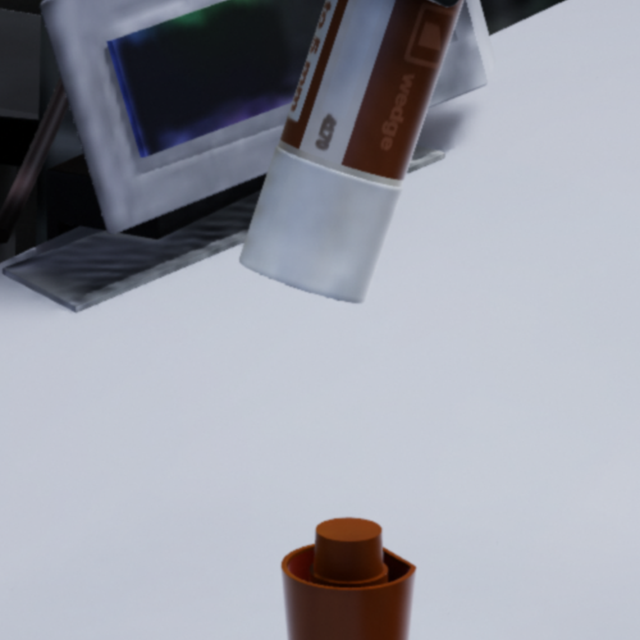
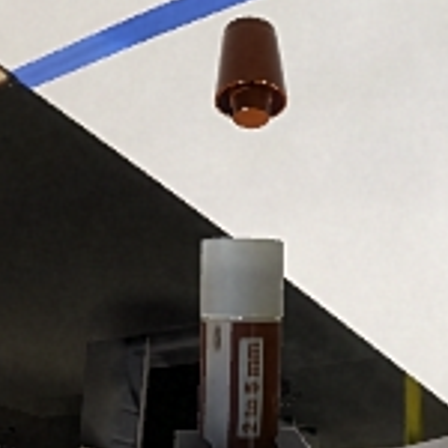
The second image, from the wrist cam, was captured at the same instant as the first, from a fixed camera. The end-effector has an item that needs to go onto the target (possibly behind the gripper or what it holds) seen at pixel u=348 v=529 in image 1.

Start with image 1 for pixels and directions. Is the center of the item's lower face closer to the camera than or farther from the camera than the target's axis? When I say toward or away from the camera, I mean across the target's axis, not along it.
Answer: closer
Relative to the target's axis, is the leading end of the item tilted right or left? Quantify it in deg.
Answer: left, 18.0°
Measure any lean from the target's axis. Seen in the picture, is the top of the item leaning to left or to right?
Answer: right
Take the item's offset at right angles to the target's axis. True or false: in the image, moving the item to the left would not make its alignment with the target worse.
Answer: False
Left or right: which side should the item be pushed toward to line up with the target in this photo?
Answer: right
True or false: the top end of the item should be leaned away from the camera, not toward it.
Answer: False
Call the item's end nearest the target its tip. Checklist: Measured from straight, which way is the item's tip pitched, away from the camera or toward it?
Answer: The tip is pitched 10.9° toward the camera.
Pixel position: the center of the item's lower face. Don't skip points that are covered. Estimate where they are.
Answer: (301, 282)
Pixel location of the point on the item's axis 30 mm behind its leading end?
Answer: (371, 69)
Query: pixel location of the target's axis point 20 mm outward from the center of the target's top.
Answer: (349, 391)
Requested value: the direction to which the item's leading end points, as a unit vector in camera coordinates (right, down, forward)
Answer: [-0.31, 0.94, 0.12]
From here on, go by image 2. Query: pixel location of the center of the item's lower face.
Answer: (242, 240)
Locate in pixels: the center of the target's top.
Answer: (251, 119)
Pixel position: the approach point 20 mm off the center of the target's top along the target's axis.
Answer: (251, 189)
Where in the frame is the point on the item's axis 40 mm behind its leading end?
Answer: (238, 424)
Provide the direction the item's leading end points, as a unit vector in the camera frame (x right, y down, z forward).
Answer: [0.02, -1.00, 0.07]
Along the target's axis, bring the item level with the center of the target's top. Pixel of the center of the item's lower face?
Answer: (242, 98)
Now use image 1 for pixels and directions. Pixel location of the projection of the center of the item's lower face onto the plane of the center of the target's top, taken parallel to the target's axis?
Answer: (300, 545)
